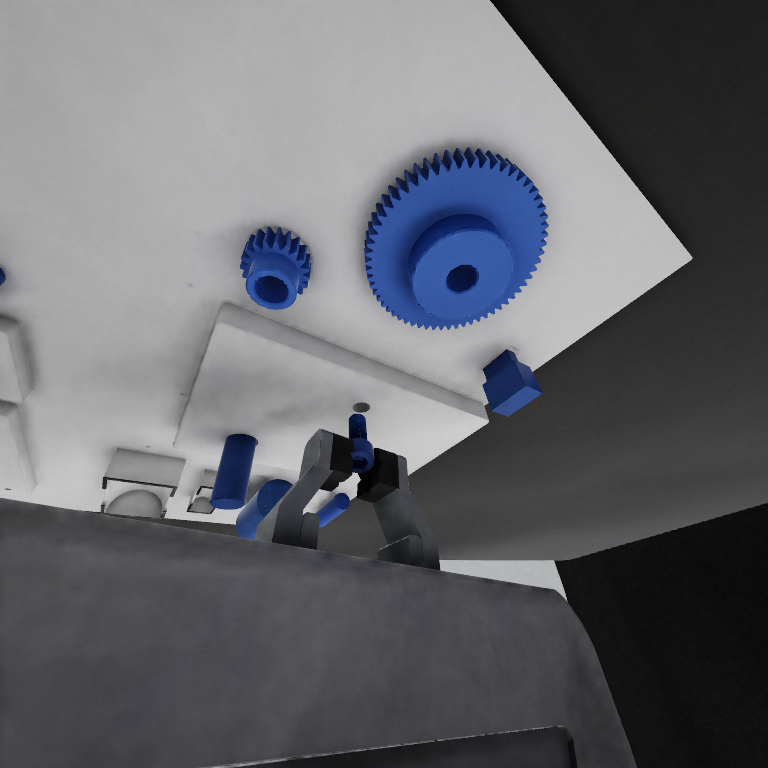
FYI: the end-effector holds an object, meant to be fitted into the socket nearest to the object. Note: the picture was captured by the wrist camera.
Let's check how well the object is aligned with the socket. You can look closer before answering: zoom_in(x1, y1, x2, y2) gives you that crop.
zoom_in(310, 380, 420, 490)
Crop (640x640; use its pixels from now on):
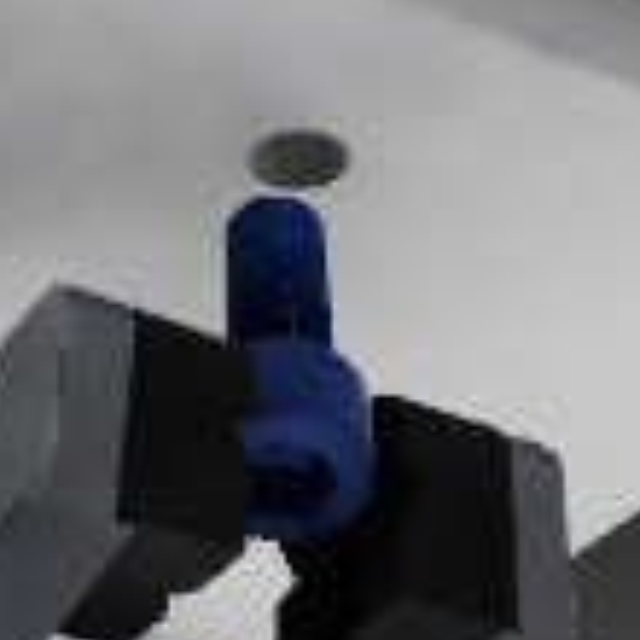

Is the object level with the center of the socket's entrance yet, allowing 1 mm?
no

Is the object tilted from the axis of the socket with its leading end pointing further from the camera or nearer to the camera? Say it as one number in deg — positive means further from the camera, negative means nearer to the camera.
18

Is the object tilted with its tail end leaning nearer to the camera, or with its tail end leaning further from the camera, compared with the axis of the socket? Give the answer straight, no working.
nearer

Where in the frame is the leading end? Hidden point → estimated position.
(274, 230)

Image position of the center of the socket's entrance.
(298, 161)

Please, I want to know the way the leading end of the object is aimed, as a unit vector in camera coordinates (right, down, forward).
[-0.09, -0.53, 0.84]

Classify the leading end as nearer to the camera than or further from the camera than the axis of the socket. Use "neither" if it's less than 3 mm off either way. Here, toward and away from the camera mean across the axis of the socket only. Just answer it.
nearer

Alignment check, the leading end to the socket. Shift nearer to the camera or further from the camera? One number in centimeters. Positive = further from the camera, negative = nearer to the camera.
0.53

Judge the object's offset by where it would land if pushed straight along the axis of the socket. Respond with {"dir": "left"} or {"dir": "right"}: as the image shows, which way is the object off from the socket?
{"dir": "left"}

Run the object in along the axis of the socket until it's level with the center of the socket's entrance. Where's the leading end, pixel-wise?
(270, 127)
